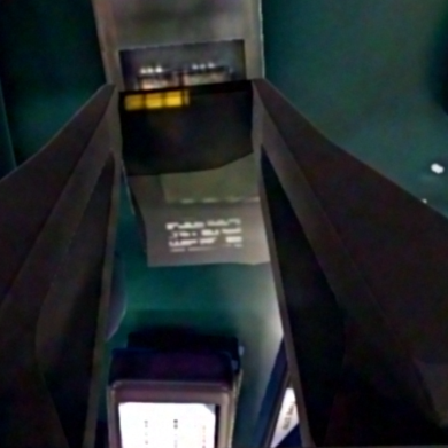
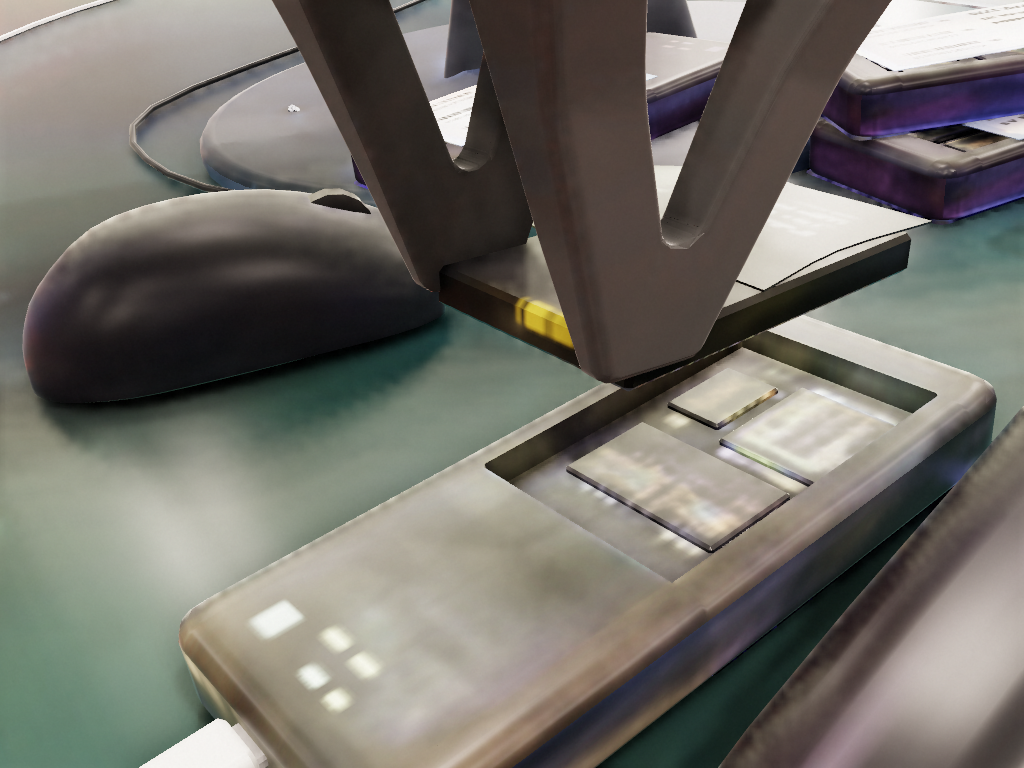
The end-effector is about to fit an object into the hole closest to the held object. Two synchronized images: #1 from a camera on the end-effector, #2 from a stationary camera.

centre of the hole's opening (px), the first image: (190, 124)
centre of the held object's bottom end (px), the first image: (194, 165)
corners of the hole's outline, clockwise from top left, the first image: (116, 49), (244, 37), (255, 191), (142, 200)
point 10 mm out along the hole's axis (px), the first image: (190, 145)
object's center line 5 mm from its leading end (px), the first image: (194, 180)
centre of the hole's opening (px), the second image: (712, 429)
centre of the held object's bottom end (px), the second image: (678, 287)
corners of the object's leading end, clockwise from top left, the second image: (436, 304), (712, 213), (909, 271), (628, 395)
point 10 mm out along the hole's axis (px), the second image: (711, 368)
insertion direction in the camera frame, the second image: [0.11, 0.86, 0.50]
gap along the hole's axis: 23.9 mm
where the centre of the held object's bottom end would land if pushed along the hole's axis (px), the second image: (683, 441)
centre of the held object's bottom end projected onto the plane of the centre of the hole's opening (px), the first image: (192, 111)

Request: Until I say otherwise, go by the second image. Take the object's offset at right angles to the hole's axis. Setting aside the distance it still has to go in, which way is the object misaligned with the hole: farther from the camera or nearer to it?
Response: Nearer

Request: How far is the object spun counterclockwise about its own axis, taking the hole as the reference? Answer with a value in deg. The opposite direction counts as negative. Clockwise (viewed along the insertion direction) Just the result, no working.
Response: 0.7

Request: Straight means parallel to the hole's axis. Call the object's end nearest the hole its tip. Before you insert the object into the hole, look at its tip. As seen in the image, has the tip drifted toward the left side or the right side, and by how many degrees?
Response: The left side, 4.6 degrees

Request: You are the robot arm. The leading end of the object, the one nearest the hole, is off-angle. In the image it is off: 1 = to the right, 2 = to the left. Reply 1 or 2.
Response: 2

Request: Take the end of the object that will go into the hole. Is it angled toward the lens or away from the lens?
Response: Toward the lens

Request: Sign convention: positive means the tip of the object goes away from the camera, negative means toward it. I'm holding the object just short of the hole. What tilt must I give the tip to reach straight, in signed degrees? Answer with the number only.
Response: 4.0

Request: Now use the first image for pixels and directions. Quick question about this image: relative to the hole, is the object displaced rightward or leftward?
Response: It's displaced rightward.

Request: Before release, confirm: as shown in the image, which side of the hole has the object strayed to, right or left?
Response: Right

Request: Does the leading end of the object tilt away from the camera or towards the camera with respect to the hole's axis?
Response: towards

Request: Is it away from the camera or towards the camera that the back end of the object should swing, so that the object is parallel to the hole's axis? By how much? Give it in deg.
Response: towards, 6.1°
